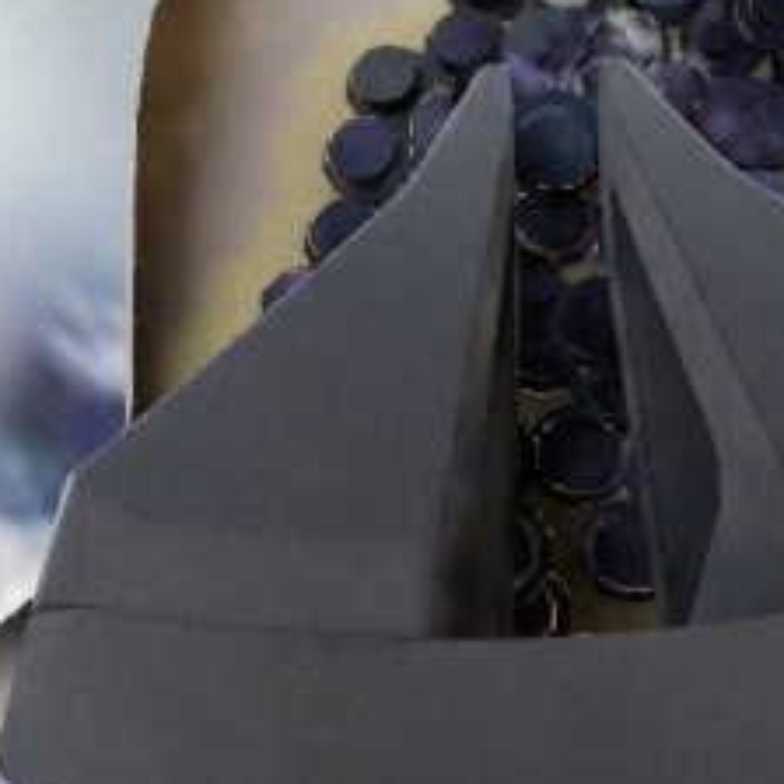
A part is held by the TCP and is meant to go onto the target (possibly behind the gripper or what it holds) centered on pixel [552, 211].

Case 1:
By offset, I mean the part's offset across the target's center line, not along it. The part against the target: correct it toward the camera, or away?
toward the camera

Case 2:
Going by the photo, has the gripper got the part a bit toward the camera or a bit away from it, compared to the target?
A bit away from the camera, 6.5 mm.

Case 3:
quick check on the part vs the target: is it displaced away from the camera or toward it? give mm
away from the camera, 6.5 mm

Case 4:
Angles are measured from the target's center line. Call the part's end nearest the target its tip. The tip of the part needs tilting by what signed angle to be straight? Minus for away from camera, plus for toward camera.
+37°

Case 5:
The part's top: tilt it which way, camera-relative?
Away from the camera.

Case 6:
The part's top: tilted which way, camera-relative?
Toward the camera.

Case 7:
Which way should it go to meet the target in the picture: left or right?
Left

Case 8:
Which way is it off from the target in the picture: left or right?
Right
